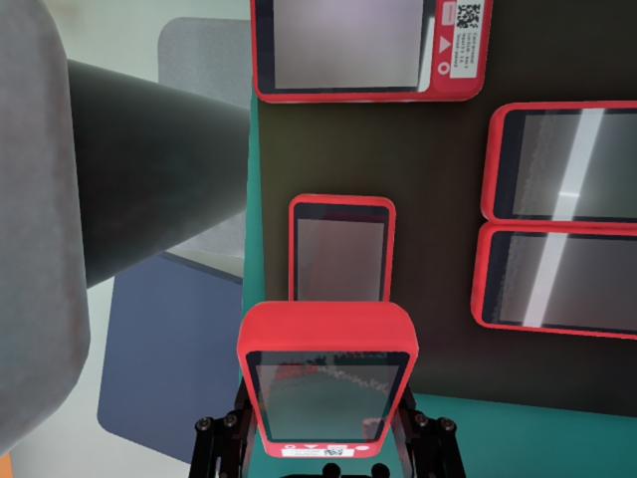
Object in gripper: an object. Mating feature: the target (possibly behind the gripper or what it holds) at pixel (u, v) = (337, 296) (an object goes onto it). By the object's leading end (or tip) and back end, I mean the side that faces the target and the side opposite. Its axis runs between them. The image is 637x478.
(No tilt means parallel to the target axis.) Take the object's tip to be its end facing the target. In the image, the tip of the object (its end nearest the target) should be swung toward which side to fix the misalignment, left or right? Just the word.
right
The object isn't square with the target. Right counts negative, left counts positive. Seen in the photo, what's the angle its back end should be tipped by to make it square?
15°
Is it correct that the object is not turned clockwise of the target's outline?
No
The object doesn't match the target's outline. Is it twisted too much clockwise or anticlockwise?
clockwise
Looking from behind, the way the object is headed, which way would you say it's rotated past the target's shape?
Clockwise.
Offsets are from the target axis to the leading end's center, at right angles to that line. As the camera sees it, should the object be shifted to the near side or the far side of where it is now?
the near side
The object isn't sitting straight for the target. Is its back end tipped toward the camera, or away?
Away
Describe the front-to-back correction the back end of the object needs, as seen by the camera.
Leaning toward the camera
